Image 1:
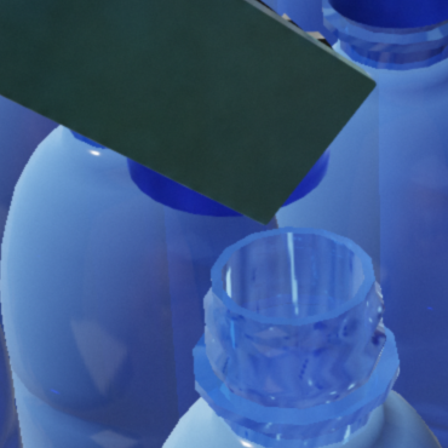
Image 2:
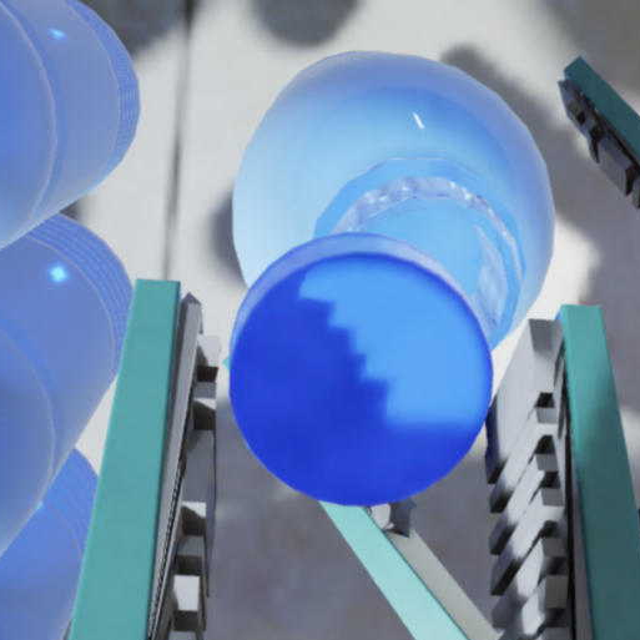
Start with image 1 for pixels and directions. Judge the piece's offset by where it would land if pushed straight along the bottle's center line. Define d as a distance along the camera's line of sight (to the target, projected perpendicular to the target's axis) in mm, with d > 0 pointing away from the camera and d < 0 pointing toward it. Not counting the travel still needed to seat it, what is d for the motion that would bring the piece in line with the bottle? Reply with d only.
-7
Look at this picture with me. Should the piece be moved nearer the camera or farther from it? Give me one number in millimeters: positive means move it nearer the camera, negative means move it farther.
+7 mm
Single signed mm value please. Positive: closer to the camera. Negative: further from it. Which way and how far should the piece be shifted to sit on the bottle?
7
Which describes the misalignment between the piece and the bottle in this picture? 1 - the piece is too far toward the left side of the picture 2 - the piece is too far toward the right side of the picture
1
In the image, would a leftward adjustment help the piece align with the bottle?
No
